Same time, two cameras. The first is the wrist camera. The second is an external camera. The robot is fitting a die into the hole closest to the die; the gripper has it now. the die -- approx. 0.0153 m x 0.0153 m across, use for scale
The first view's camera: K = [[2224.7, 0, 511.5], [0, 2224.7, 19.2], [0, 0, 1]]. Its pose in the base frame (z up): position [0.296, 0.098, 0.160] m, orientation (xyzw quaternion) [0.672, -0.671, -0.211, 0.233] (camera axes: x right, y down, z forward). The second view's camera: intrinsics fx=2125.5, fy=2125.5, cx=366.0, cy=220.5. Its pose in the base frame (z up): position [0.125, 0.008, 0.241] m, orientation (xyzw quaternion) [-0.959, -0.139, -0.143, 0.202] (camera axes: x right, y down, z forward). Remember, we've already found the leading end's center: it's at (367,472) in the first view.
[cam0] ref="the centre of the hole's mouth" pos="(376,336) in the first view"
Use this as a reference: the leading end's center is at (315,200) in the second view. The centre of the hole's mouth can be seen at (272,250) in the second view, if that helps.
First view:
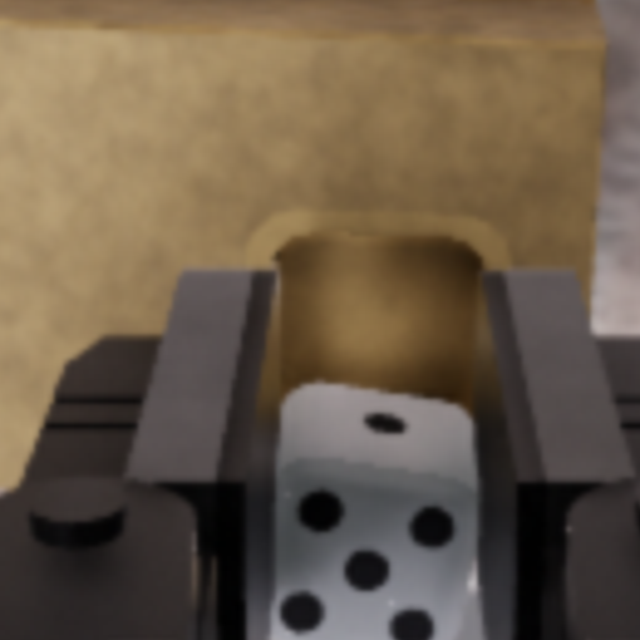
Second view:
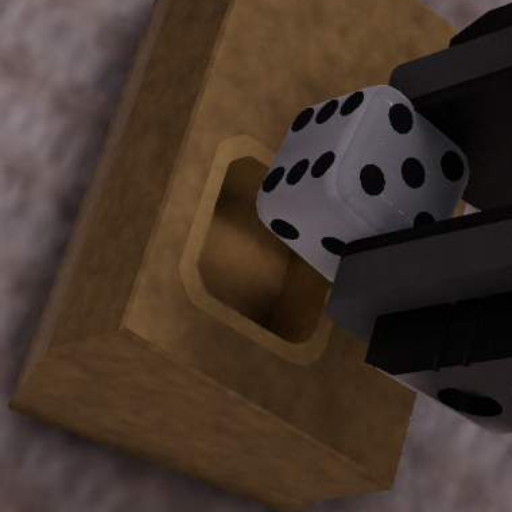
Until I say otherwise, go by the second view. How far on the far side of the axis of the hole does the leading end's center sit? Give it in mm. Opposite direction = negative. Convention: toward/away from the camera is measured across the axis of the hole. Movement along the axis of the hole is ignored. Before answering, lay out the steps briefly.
The second view: leading end at (315,200), hole at (272,250)
The first view: leading end at (367,472), hole at (376,336)
Let g be the gap along the axis, d the offset away from the second view's camera, and s the offset downward in the second view
s ≈ -3.8 mm
In the second view it looks 5.9 mm out along the axis: 0.65 g + 0.76 d + 0.01 s = 5.9
In the first view it looks 10.2 mm out along the axis: 0.37 g - 0.67 d - 0.64 s = 10.2
Solving: g = 13.8 mm, d = -4.0 mm
Answer: -4.0
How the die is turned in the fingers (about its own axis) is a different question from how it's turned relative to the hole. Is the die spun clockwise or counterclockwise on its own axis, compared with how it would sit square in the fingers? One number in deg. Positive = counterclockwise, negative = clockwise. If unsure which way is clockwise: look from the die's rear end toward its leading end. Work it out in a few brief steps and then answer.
Across its leading end, its midline runs from (267,158) to (362,241)
Square in the fingers, that would run from (263,168) to (366,232)
So it's rolled about 10° clockwise
Answer: -10
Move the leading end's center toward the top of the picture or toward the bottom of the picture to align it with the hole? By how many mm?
3.8 mm down
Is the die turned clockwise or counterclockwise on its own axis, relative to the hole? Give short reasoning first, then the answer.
Across its leading end, its midline runs from (267,158) to (362,241)
Matched to the hole, that would run from (264,166) to (365,233)
So it's rolled about 8° clockwise
Answer: clockwise
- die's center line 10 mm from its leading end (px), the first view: (366,534)
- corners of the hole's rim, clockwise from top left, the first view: (271,231), (489,238), (479,439), (266,432)
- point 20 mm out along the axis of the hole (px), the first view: (368,440)
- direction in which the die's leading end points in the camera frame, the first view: [-0.06, -0.25, 0.97]
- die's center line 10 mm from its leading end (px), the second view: (378,182)
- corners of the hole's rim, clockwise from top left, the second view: (234,144), (348,220), (308,355), (190,282)
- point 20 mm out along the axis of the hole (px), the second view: (393,215)
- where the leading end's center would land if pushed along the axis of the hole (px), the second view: (235,225)
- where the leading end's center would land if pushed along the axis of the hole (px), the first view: (373,399)
